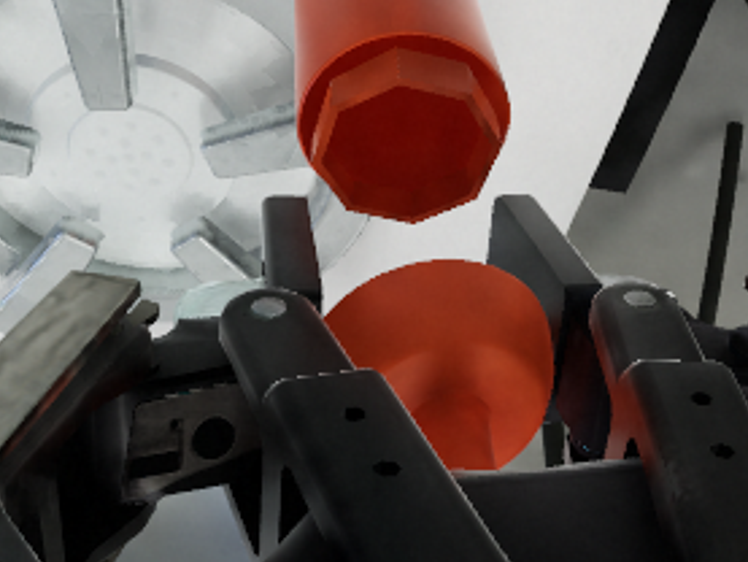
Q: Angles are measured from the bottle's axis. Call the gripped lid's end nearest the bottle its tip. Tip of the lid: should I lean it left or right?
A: Right.
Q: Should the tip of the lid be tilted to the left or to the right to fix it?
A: The tip should be tilted to the right.
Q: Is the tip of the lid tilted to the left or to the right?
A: The tip is tilted to the left.
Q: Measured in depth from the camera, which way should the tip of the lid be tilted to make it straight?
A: Toward the camera
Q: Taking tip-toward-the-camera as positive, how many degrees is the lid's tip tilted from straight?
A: -9 degrees
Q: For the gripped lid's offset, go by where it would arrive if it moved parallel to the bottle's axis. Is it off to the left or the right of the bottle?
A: right
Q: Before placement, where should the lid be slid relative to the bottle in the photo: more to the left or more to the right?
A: It should be slid more to the left.
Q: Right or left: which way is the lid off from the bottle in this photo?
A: It's off to the right.
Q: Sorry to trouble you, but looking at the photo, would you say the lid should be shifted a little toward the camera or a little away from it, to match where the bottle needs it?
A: toward
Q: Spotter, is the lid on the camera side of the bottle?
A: No
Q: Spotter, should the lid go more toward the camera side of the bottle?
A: Yes
